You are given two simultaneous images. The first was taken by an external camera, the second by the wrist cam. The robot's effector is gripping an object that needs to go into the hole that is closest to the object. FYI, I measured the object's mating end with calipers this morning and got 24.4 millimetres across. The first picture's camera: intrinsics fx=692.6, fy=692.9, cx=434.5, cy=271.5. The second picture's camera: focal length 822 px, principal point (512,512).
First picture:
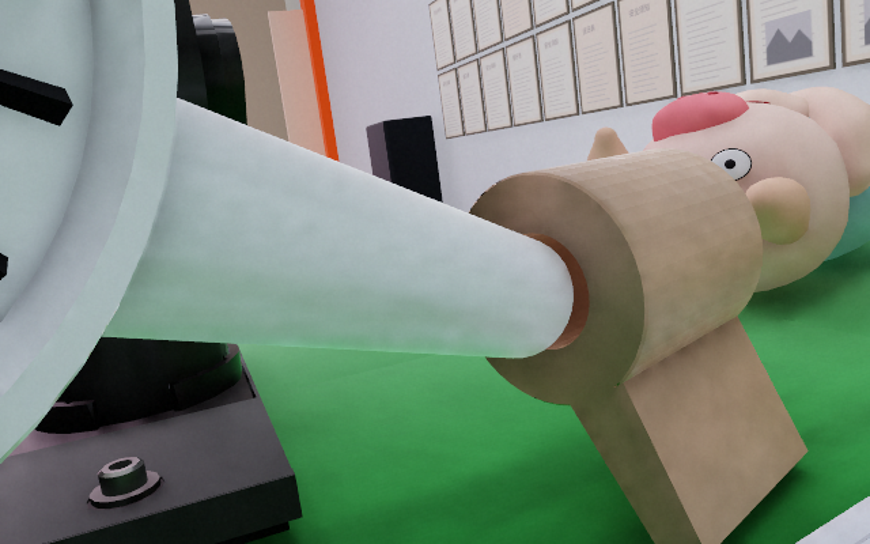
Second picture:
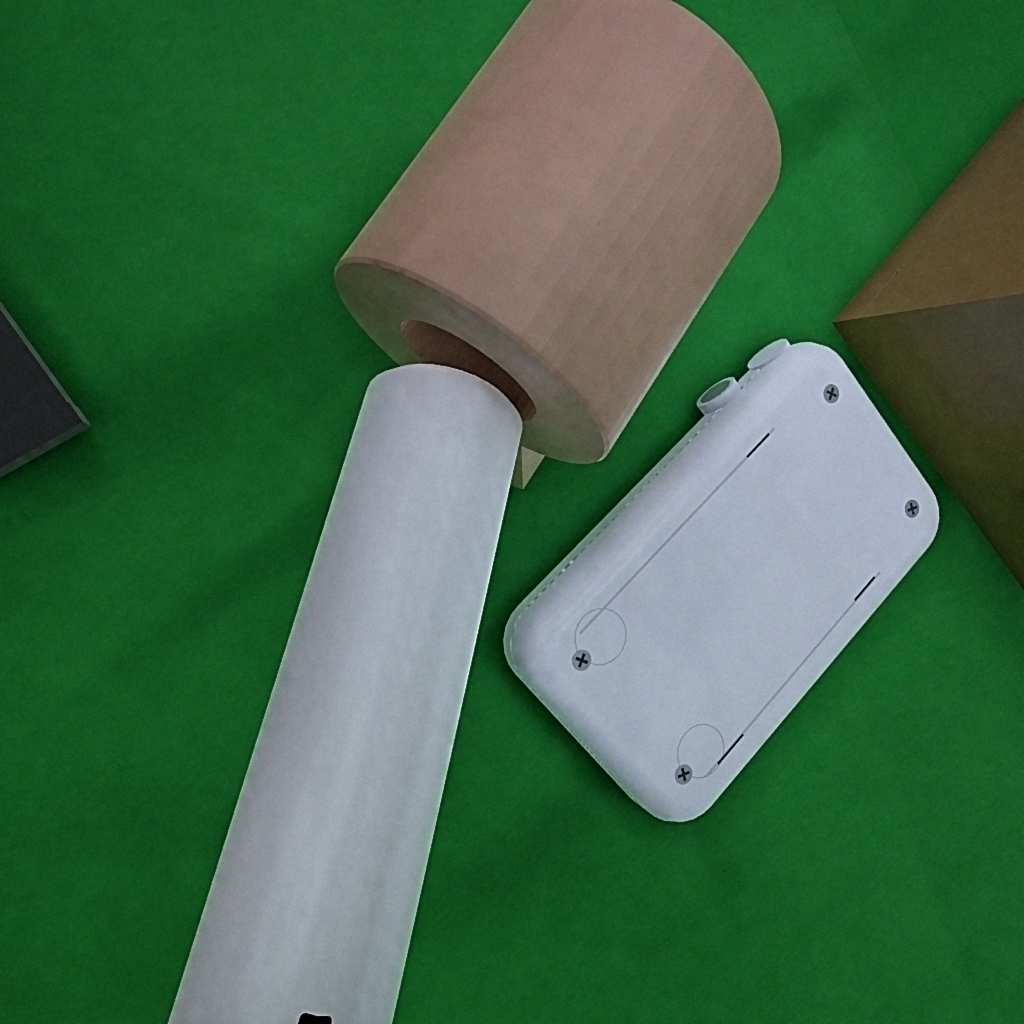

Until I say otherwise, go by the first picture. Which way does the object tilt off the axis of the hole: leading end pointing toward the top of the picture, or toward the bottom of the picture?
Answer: down

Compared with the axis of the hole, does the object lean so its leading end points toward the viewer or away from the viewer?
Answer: away

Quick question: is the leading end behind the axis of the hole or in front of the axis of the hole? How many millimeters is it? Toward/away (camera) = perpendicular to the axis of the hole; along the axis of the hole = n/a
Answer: 0 mm

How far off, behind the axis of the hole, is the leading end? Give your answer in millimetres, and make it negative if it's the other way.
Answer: 0
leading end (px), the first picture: (519,298)
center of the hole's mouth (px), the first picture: (538,292)
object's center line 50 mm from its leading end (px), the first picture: (367,265)
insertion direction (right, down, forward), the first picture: [0.72, -0.21, 0.66]
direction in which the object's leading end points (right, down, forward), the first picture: [0.54, 0.13, 0.83]
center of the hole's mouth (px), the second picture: (468,372)
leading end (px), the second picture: (447,404)
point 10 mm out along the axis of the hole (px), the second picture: (432,424)
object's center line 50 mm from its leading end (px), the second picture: (359,729)
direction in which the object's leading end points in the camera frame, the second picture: [0.20, -0.90, 0.40]
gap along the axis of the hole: 6 mm
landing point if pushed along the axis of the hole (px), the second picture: (468,372)
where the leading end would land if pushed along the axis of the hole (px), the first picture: (538,291)
